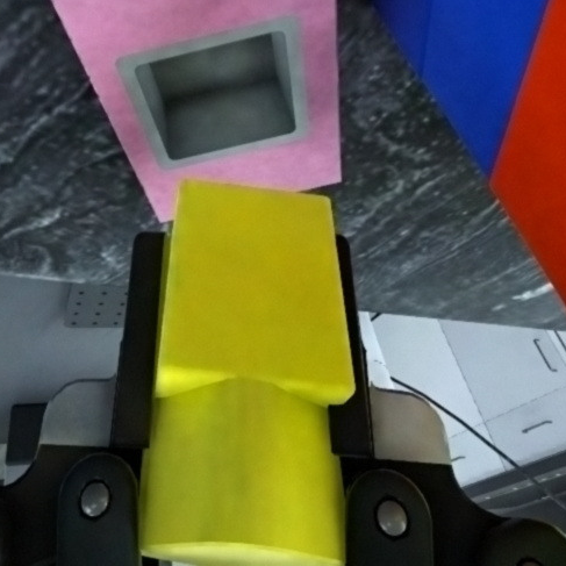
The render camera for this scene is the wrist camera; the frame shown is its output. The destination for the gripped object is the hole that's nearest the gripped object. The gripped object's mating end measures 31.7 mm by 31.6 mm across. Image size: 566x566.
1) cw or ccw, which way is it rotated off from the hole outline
cw
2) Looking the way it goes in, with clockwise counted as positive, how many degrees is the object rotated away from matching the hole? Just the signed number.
+19
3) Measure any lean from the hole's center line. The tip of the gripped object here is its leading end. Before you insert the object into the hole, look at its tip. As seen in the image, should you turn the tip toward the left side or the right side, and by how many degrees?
The left side, 11 degrees
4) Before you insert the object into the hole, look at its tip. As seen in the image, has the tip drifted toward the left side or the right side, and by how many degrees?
The right side, 11 degrees
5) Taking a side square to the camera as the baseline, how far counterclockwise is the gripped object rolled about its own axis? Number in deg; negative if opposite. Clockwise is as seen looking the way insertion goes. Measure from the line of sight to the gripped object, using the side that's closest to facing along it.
-10
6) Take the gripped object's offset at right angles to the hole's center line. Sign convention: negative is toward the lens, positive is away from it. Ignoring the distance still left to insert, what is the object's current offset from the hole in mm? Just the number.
11.2
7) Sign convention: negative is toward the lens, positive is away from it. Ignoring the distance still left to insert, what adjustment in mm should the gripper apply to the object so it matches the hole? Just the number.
-11.2
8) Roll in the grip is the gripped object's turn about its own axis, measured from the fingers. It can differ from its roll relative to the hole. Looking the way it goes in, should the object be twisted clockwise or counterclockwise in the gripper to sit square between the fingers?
It should be twisted counterclockwise in the gripper.
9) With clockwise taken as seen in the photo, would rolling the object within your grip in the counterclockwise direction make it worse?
No
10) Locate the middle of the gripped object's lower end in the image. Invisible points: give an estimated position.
(243, 228)
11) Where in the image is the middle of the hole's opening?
(221, 102)
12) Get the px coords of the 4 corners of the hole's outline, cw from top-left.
(132, 66), (284, 29), (296, 132), (170, 161)
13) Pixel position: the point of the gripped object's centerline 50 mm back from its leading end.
(241, 494)
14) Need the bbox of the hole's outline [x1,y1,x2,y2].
[132, 29, 296, 161]
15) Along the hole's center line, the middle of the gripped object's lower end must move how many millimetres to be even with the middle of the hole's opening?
30.0 mm
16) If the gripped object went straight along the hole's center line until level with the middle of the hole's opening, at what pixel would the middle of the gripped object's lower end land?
(222, 132)
